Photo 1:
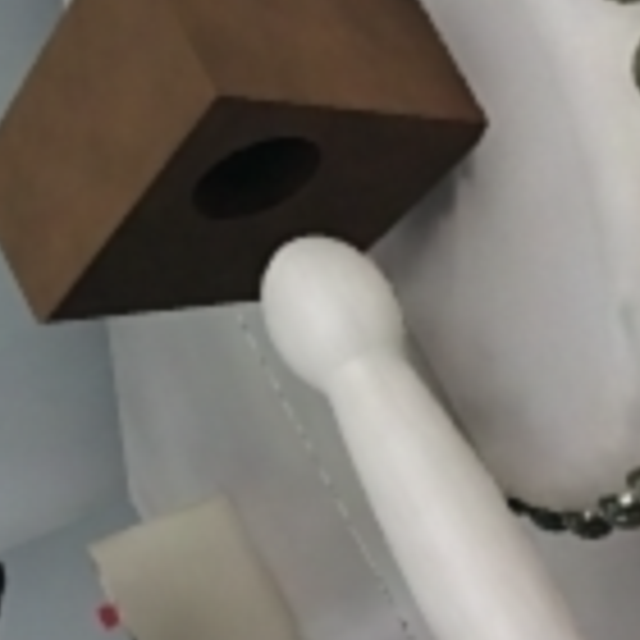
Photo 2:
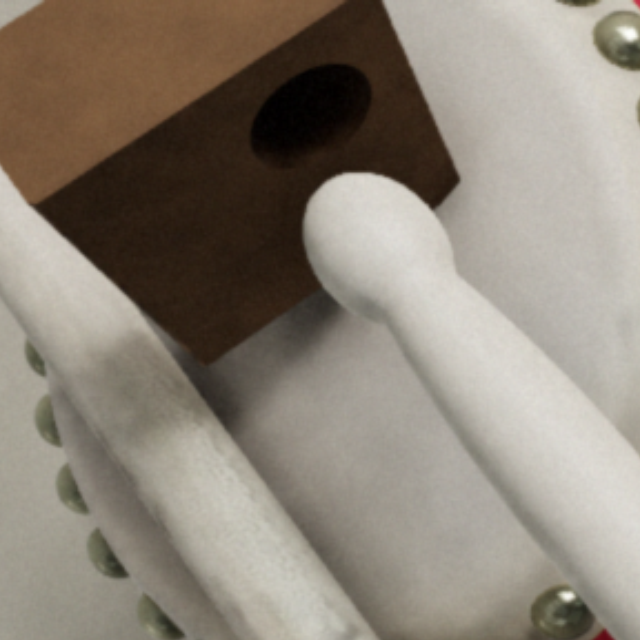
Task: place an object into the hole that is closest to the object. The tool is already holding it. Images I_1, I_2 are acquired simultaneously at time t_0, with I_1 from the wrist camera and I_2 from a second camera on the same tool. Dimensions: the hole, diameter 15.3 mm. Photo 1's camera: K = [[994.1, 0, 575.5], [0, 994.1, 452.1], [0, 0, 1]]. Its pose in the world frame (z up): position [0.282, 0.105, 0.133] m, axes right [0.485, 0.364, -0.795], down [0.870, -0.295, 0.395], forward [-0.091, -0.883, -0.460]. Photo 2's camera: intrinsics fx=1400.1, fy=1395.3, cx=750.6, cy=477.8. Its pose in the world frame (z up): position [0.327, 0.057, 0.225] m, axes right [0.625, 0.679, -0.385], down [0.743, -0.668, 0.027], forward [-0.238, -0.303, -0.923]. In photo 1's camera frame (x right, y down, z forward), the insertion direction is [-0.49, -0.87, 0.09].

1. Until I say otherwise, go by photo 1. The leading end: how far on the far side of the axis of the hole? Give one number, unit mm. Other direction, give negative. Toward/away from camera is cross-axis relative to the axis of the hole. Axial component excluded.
5.0
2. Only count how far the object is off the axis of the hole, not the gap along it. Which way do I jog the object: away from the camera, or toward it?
toward
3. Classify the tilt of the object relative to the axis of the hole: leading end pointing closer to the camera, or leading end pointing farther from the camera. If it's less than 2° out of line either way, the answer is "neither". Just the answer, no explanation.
neither
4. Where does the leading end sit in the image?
(293, 245)
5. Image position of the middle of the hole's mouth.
(258, 179)
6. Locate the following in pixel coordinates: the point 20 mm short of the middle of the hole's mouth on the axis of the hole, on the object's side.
(341, 334)
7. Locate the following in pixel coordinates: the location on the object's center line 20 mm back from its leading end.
(375, 393)
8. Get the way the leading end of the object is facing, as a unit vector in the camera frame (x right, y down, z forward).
[-0.49, -0.86, 0.11]
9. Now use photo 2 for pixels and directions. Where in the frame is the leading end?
(329, 190)
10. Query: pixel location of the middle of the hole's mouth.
(312, 117)
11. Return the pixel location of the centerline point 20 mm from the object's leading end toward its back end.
(432, 313)
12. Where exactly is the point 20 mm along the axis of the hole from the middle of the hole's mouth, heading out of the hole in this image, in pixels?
(413, 242)
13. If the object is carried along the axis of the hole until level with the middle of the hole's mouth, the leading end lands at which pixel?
(298, 151)
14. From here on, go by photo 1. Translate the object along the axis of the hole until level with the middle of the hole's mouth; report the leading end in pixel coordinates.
(268, 197)
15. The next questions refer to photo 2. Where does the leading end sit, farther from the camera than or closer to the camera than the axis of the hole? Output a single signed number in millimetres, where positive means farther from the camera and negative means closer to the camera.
3.4
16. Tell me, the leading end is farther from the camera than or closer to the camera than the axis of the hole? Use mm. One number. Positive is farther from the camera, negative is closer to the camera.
3.4
